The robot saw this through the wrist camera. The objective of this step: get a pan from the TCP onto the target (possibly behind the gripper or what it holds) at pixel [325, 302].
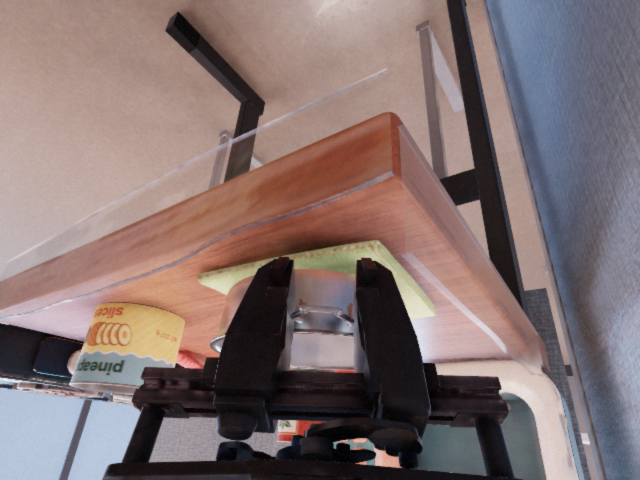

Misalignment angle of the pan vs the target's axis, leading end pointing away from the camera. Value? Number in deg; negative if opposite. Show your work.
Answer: If it were straight, the pan would be seen about 70° from end-on
It's seen about 72° from end-on
Its back end leans 72 - 70 = 2° farther from the camera, so its leading end points closer to the camera
=> -2
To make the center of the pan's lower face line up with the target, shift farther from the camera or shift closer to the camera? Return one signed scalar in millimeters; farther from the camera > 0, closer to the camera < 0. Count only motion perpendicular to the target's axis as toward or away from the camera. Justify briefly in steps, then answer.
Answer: Leading end at [316, 298], target at [325, 302]
Gap along the axis ≈ 6.6 mm
Pushed straight on, it lands at [316, 286]
Its miss has a component of 15.5 px closer to the camera
Scale that way ≈ 0.61 px/mm
Offset = 15.5 / 0.61 = 25.4 mm
=> 25.4
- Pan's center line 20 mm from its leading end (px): [314, 336]
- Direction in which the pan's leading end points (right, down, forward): [0.05, -0.89, 0.44]
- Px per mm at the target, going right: 1.7
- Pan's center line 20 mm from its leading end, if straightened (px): [313, 336]
